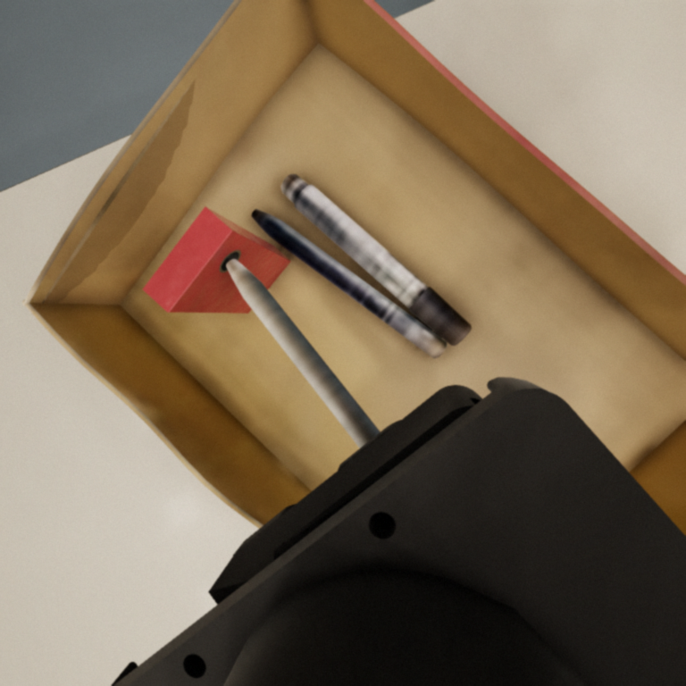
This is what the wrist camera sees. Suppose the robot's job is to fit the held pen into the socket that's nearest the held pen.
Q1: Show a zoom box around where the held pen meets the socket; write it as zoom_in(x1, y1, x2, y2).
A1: zoom_in(200, 230, 300, 330)
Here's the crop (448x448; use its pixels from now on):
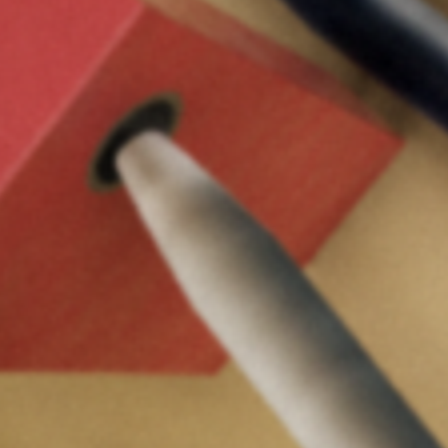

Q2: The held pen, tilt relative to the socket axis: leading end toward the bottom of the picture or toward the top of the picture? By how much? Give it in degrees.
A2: up, 9°

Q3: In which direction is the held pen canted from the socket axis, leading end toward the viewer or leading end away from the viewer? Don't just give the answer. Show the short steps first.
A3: If it were straight, the held pen would be seen about 67° from end-on
It's seen about 60° from end-on
Its tail end leans 67 - 60 = 7° toward the viewer, so its leading end points away from the viewer
Answer: away

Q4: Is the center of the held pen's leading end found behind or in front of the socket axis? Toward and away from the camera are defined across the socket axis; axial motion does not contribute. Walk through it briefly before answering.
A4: Leading end at (140, 151), socket at (135, 142)
Gap along the axis ≈ 2.5 mm
Pushed straight in, it lands at (122, 135)
Its miss has a component of 14.6 px toward the viewer
Scale that way ≈ 4.06 px/mm
Offset = 14.6 / 4.06 = 3.6 mm
Answer: in front
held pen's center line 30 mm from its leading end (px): (311, 369)
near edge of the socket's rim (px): (118, 127)
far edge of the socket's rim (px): (151, 157)
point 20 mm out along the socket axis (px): (275, 268)
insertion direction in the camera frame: [-0.74, -0.67, 0.05]
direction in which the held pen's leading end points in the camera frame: [-0.62, -0.76, 0.18]
